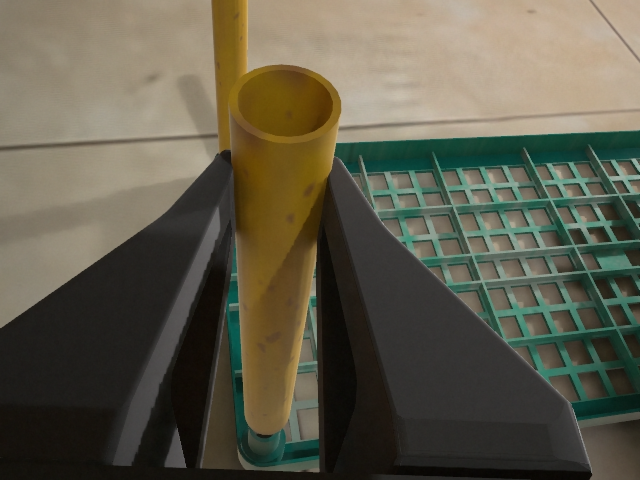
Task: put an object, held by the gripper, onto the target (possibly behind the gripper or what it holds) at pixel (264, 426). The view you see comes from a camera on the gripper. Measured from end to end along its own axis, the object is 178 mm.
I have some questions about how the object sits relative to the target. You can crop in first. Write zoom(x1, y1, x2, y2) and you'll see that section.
zoom(170, 320, 330, 480)
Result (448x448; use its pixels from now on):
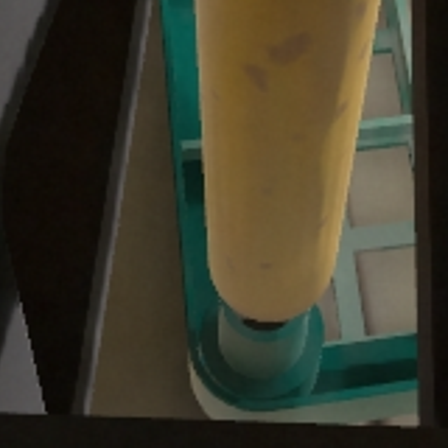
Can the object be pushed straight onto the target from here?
Not yet. Shift the object 5 mm further from the camera. Then push it straight on.
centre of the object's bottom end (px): (272,257)
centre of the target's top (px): (265,297)
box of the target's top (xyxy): [221, 253, 310, 342]
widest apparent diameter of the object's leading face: 128 px
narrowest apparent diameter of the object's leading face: 124 px
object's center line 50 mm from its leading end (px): (279,140)
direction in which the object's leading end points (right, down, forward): [-0.10, 0.55, 0.83]
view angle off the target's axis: 17°
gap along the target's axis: 35 mm
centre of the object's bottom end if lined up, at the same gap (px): (272,228)
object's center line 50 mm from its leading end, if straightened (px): (285,128)
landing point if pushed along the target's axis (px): (265,324)
